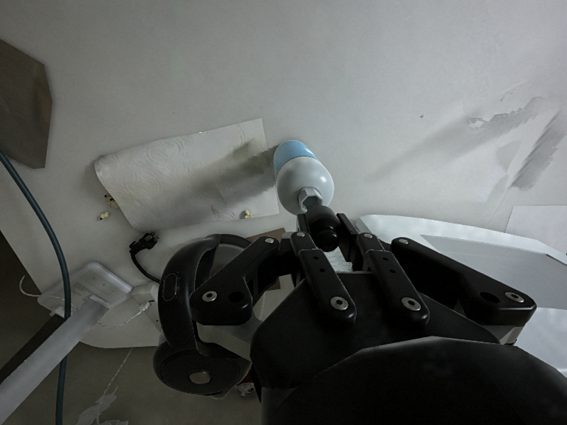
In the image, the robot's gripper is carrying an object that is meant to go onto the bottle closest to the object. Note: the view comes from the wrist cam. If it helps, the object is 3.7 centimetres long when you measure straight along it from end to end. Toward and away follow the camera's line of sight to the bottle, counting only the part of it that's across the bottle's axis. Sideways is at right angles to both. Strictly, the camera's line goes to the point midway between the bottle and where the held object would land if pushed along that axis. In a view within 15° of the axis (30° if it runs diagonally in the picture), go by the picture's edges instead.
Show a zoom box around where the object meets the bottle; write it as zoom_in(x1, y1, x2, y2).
zoom_in(270, 160, 370, 260)
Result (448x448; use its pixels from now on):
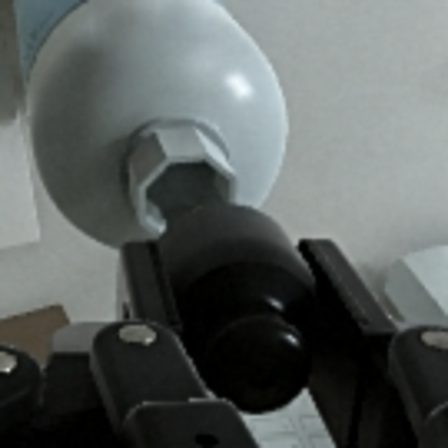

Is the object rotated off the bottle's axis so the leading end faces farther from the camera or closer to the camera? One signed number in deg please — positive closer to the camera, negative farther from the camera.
-5

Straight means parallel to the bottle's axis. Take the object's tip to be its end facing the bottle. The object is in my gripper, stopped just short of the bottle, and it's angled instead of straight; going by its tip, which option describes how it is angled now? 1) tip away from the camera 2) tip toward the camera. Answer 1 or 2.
1

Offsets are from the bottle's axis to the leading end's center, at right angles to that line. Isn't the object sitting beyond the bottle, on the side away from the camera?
No

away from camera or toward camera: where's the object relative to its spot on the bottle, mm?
toward camera, 1.6 mm
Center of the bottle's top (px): (188, 201)
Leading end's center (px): (219, 271)
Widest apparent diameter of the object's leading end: 154 px
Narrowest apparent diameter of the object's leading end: 135 px
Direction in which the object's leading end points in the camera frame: [-0.02, -0.39, 0.92]
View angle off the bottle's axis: 28°
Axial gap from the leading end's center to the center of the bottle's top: 33.4 mm
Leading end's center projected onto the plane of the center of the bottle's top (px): (185, 195)
